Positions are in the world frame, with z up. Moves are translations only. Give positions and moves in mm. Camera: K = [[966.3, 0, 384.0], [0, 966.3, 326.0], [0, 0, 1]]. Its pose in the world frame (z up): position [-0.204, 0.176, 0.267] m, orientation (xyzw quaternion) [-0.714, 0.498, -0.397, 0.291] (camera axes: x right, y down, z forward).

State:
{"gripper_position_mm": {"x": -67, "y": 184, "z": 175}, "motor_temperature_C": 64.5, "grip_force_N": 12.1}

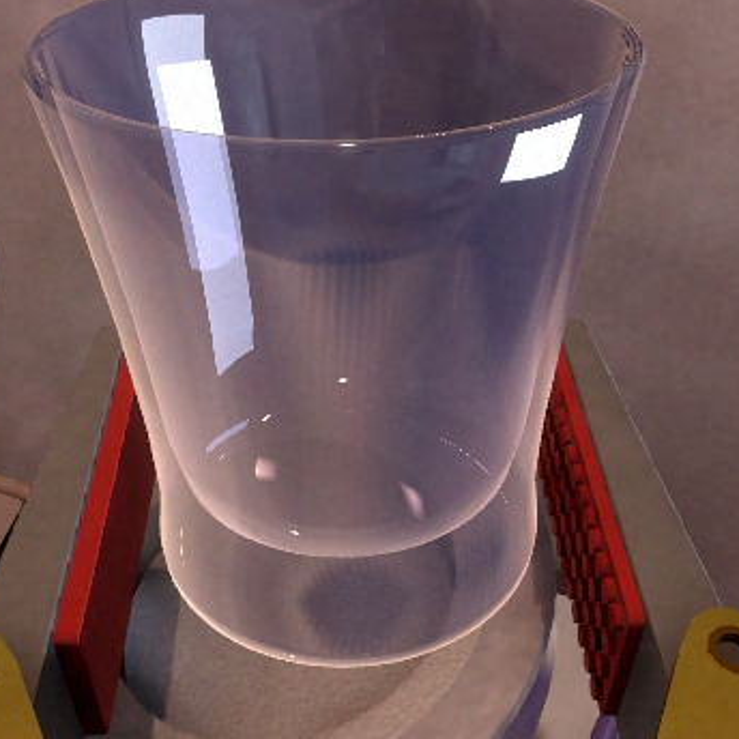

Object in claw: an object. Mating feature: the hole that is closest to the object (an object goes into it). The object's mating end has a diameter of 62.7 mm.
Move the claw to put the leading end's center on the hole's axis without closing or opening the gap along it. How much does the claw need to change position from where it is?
{"x": -3, "y": 13, "z": -6}
